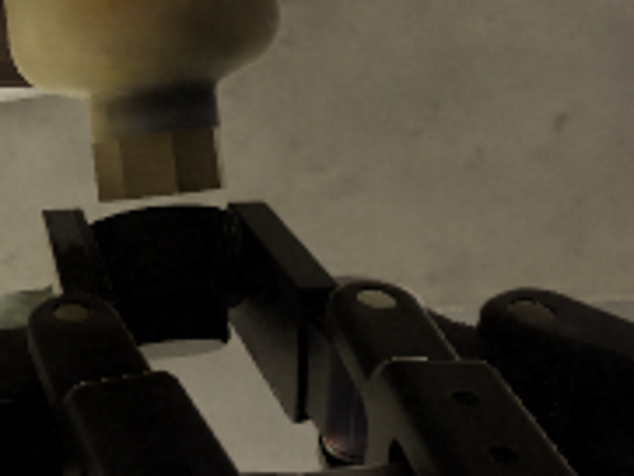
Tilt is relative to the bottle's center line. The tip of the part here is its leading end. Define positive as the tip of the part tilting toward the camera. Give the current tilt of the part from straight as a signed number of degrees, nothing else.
-19
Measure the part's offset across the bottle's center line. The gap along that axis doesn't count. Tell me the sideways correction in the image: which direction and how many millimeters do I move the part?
Right, 1.7 mm
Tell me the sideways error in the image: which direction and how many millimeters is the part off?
Left, 1.7 mm
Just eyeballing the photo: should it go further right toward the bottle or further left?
It should go further right.
